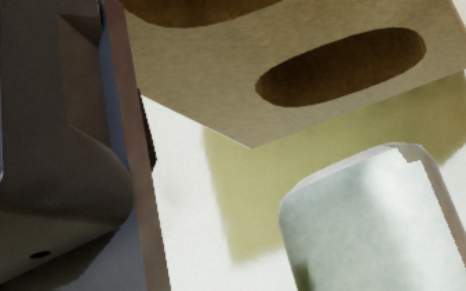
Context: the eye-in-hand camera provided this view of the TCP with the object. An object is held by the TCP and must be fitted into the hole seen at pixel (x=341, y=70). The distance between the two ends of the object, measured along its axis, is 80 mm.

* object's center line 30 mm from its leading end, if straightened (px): (372, 279)
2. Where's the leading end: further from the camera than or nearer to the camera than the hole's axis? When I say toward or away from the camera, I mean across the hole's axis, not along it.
further
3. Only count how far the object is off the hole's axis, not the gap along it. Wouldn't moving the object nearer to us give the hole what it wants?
Yes
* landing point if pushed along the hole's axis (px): (335, 104)
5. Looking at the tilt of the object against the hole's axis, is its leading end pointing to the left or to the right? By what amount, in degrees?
left, 8 deg
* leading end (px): (347, 165)
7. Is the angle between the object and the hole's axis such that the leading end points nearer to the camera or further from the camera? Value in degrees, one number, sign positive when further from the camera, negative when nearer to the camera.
-8
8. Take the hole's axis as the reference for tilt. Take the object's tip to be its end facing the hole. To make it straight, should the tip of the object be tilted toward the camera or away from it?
The tip should be tilted 8° away from the camera.
